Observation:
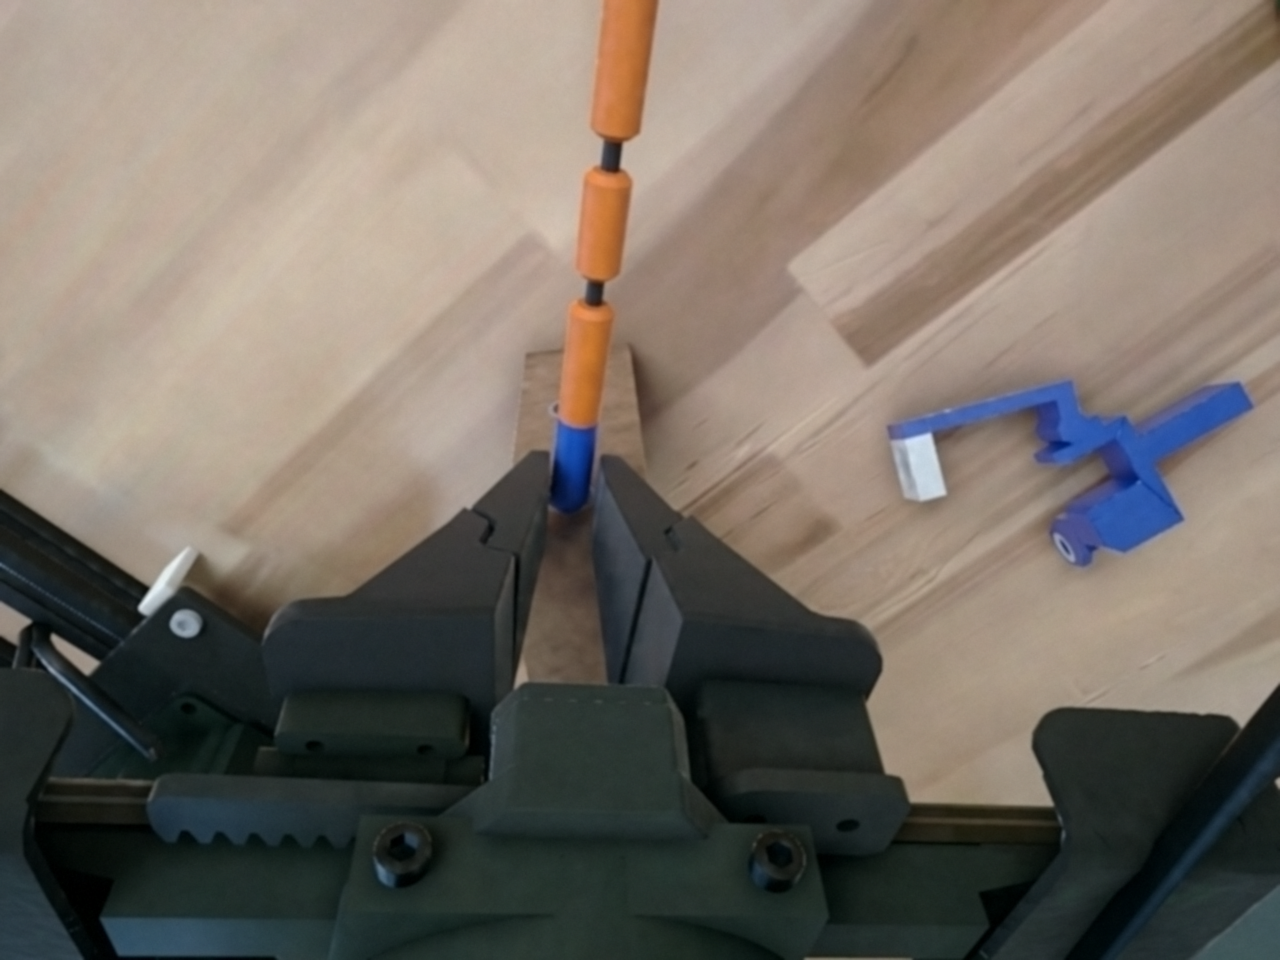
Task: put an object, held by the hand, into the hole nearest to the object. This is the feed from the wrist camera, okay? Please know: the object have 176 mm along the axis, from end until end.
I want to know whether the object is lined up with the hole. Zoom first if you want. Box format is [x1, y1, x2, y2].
[410, 360, 640, 590]
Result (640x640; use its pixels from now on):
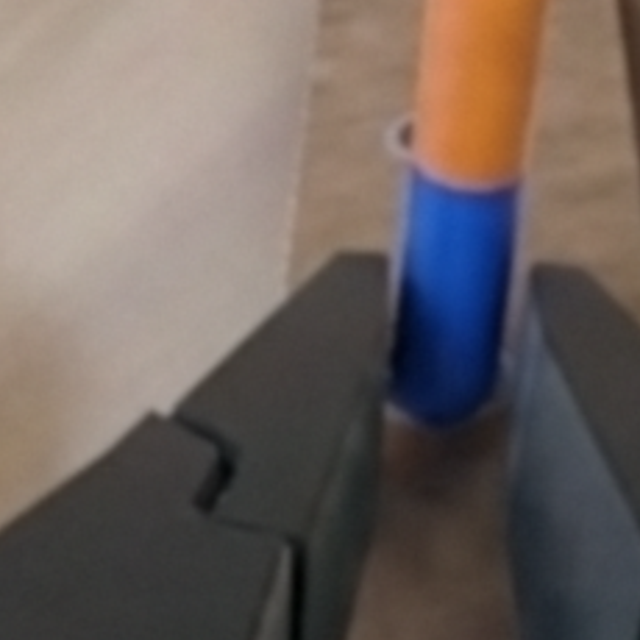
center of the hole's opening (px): [446, 382]
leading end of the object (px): [437, 417]
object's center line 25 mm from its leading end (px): [471, 143]
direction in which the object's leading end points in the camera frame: [-0.14, 0.78, 0.61]
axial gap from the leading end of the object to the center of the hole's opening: 1 mm
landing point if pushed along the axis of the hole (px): [439, 431]
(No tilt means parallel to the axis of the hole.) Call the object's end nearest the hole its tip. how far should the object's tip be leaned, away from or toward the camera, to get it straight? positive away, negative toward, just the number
-9.4°
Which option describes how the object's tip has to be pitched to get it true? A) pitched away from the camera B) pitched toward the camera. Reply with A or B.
B
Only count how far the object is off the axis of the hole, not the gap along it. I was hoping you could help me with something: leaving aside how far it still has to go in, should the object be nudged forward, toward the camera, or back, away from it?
back
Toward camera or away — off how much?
7 mm toward the camera.
